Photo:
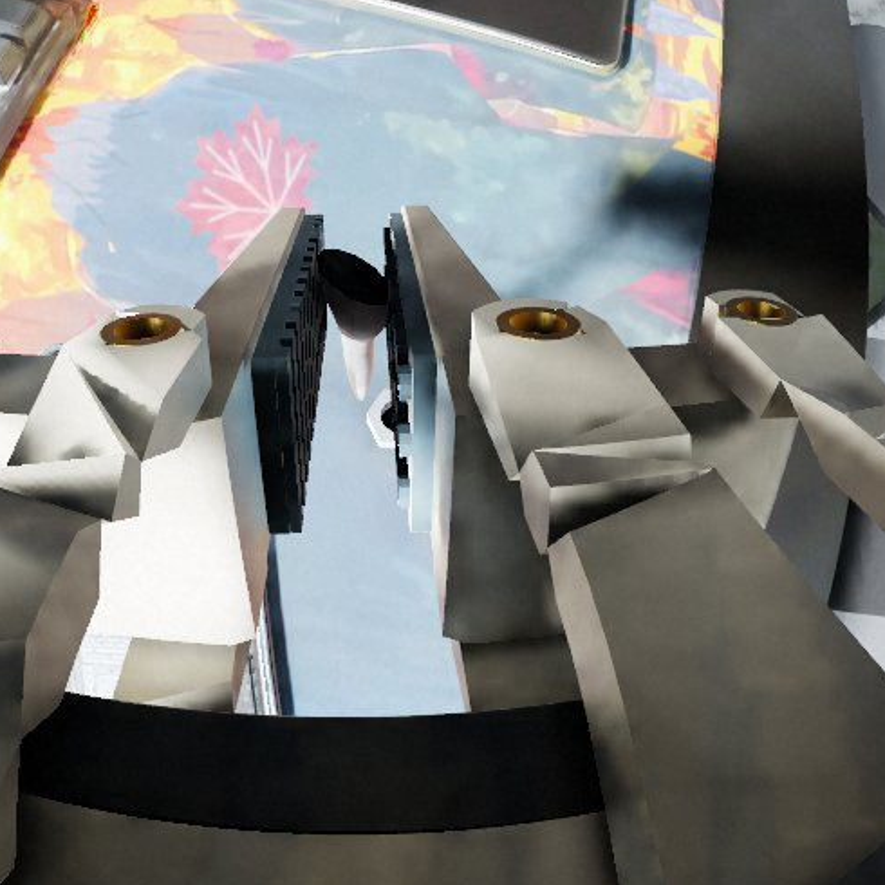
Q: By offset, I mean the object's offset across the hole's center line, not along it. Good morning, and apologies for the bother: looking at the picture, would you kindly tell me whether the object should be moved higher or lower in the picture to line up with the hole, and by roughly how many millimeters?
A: Lower, by 6.1 mm

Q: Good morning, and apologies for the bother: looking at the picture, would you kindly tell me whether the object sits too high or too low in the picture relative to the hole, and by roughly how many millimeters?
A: Too high, by 6.1 mm

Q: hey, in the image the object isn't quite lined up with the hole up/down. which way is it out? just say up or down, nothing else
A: up

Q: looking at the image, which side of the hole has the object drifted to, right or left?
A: left

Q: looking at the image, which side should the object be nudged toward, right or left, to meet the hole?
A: right
